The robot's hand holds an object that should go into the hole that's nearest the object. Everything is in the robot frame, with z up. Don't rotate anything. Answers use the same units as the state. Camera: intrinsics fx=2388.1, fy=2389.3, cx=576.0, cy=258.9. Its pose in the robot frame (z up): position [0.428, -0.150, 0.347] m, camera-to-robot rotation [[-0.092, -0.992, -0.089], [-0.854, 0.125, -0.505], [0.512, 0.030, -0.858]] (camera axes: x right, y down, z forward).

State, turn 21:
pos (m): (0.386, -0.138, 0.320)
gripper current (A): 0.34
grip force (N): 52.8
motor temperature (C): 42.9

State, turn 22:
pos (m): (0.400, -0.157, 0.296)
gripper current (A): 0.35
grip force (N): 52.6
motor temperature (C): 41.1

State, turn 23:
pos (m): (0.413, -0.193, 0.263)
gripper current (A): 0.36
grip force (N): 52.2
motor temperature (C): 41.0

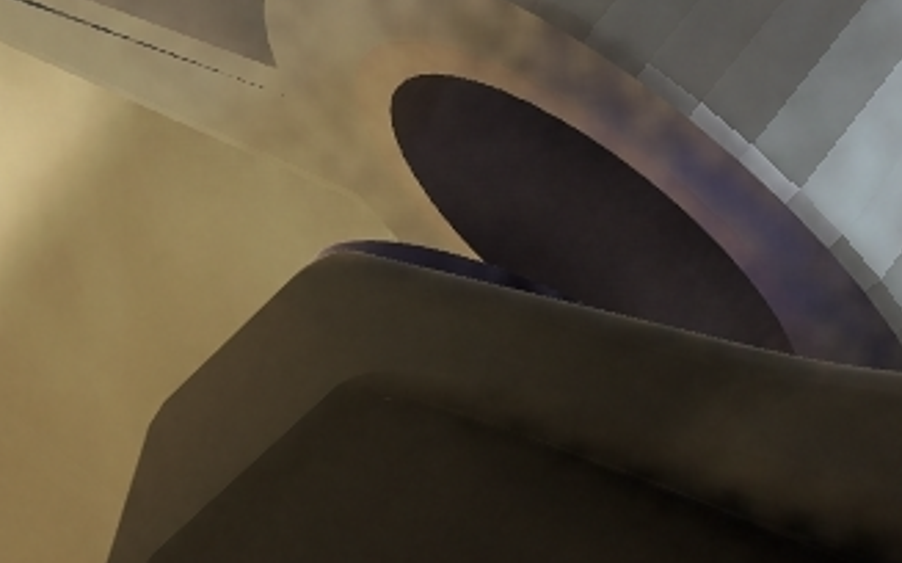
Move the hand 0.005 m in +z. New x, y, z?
(0.413, -0.193, 0.268)

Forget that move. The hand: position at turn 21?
(0.386, -0.138, 0.320)

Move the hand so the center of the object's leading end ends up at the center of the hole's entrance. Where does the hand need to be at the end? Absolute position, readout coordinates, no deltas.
(0.417, -0.196, 0.265)
